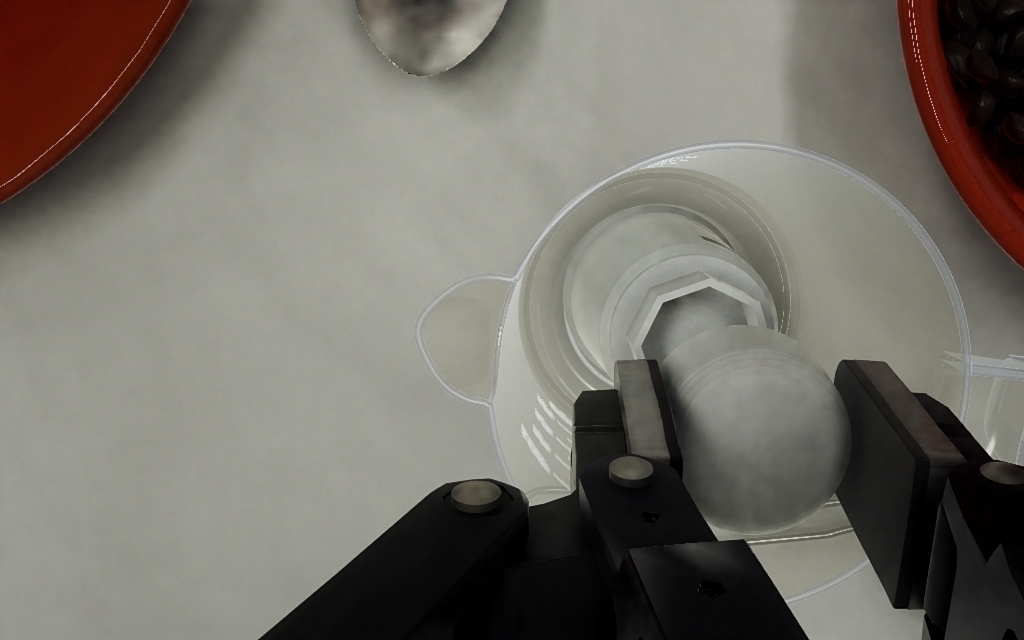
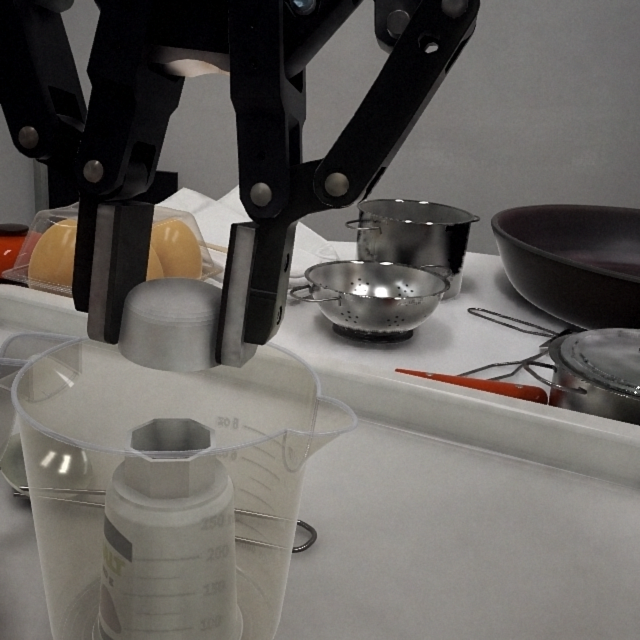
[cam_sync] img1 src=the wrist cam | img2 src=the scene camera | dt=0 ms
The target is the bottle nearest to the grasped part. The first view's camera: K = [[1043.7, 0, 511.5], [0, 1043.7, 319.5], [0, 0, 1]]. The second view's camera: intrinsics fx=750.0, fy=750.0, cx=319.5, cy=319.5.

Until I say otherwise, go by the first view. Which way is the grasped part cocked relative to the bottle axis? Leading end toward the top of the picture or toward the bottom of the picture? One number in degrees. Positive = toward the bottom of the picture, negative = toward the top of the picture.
2
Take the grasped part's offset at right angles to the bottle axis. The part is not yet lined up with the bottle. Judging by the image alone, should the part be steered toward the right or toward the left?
Toward the left
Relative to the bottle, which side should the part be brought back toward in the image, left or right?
Left
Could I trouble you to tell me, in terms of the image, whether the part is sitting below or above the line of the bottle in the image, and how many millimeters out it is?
Below, 7.0 mm
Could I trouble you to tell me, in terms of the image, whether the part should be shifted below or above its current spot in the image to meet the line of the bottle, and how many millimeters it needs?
Above, 7.0 mm
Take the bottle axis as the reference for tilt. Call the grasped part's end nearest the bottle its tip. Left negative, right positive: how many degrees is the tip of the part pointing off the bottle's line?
2°
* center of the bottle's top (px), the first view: [704, 349]
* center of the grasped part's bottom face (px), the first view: [738, 422]
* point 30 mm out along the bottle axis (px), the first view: [740, 387]
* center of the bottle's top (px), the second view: [171, 438]
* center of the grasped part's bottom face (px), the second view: [177, 345]
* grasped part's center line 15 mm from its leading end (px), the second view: [179, 295]
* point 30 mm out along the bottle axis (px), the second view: [172, 338]
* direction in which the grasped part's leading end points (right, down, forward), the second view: [-0.11, 0.92, 0.38]
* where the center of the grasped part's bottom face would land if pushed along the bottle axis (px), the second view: [176, 426]
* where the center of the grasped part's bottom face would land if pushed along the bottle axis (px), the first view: [708, 385]
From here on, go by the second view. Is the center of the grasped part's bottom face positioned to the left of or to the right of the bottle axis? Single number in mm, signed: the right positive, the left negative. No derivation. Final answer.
1.4
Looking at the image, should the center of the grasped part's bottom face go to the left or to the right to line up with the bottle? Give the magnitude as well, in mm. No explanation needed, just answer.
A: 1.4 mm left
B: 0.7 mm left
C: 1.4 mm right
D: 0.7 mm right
A
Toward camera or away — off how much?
7.0 mm away from the camera.
